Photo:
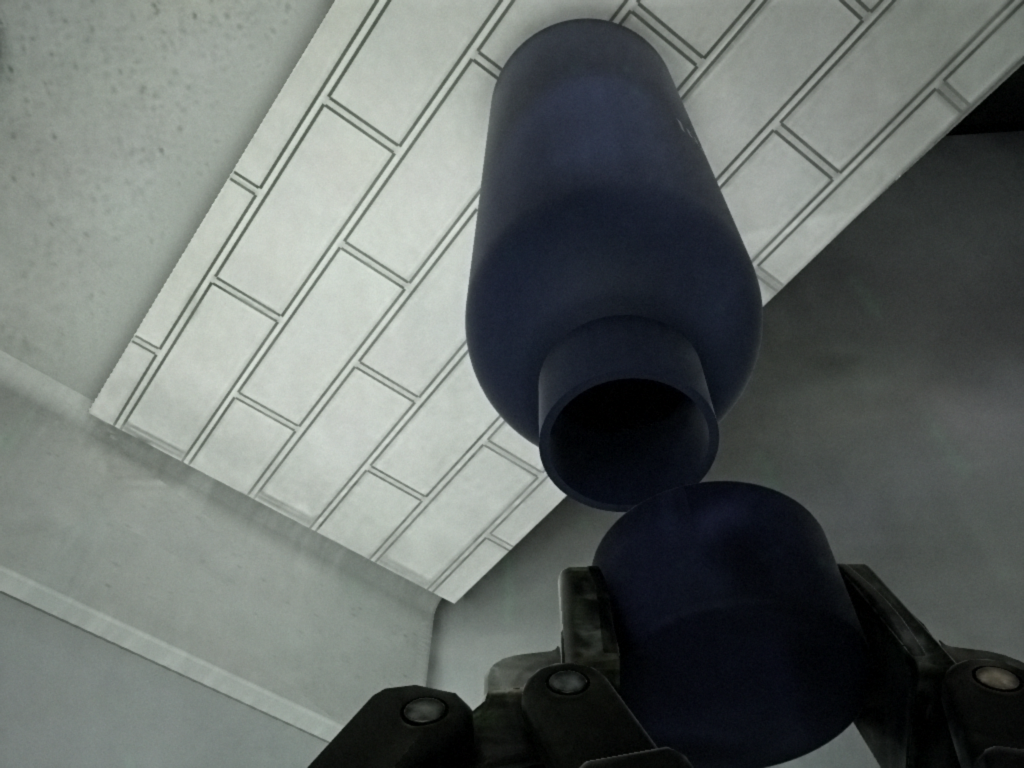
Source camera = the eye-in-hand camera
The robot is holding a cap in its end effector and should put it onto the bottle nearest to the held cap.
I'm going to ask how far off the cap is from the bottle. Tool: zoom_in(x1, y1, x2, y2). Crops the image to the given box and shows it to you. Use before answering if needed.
zoom_in(420, 238, 950, 768)
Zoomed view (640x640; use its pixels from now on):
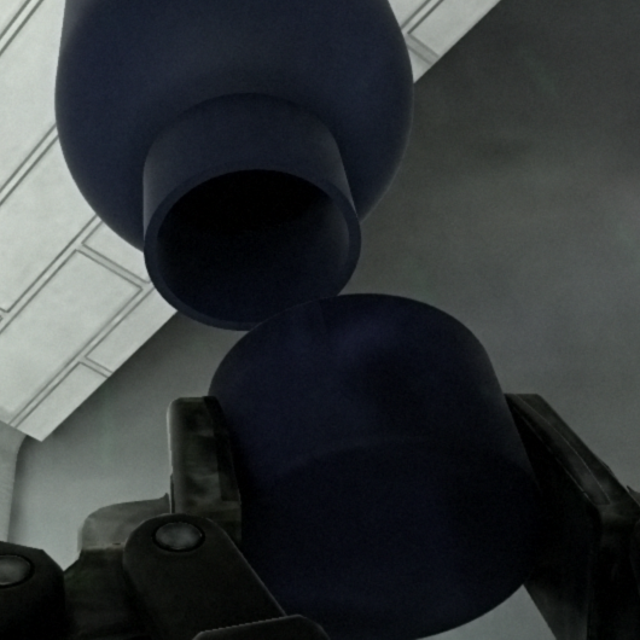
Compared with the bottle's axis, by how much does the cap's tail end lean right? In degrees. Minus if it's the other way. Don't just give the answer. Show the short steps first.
Leading end at [347, 398]
20 mm back along its center line: [372, 506]
If it were straight, that would be at [371, 505]
The difference has a component of 1.7 px right
At about 7.54 px/mm, that's 1.7 / 7.54 = 0.2 mm
Its tail end leans asin(0.2 / 20) = 1° that way, so its leading end points left
Answer: +1
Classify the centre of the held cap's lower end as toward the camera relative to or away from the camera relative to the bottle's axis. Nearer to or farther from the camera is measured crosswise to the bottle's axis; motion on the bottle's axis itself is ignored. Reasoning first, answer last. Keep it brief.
Leading end at [347, 398], bottle at [251, 249]
Gap along the axis ≈ 29.0 mm
Pushed straight on, it lands at [321, 275]
Its miss has a component of 36.5 px away from the camera
Scale that way ≈ 4.6 px/mm
Offset = 36.5 / 4.6 = 7.9 mm
Answer: away
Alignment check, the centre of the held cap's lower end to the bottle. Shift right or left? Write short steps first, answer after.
Leading end at [347, 398], bottle at [251, 249]
Gap along the axis ≈ 29.0 mm
Pushed straight on, it lands at [321, 275]
Its miss has a component of 63.9 px right
Scale that way ≈ 5.95 px/mm
Offset = 63.9 / 5.95 = 10.7 mm
Answer: left
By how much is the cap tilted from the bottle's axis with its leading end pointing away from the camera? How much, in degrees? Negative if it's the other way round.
0
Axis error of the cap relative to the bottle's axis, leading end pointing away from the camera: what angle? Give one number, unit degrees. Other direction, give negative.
0
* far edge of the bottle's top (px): [267, 330]
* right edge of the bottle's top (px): [362, 231]
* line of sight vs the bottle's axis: 38°
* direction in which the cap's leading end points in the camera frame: [0.01, -0.56, 0.83]
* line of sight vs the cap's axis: 47°
